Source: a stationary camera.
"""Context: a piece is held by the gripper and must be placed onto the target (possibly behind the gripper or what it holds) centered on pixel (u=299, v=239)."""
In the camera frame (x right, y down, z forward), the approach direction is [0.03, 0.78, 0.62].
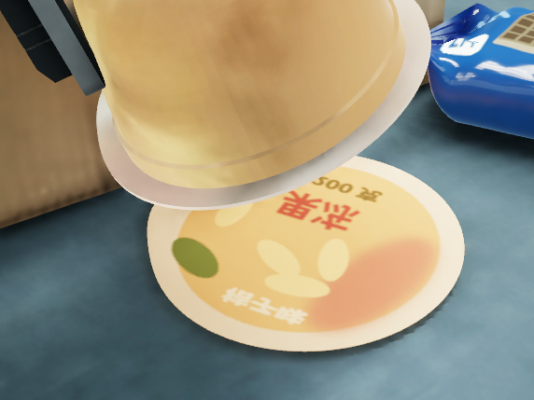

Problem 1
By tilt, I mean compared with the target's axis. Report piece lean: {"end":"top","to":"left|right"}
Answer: {"end":"top","to":"left"}

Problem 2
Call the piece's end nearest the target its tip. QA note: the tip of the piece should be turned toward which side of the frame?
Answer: Left

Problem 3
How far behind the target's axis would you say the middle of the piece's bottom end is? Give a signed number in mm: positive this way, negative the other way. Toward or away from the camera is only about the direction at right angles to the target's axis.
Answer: -2.5

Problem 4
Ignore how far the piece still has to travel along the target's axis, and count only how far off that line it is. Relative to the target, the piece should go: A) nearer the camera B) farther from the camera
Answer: B

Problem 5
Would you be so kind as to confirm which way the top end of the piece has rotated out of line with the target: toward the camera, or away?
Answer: Toward

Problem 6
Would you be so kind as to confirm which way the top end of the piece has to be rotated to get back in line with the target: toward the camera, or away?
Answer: Away
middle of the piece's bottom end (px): x=252, y=83
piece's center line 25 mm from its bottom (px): x=215, y=3
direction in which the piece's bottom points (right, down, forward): [0.34, 0.68, 0.65]
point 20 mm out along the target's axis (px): x=297, y=182
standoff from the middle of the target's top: 53.5 mm
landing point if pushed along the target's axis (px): x=262, y=246
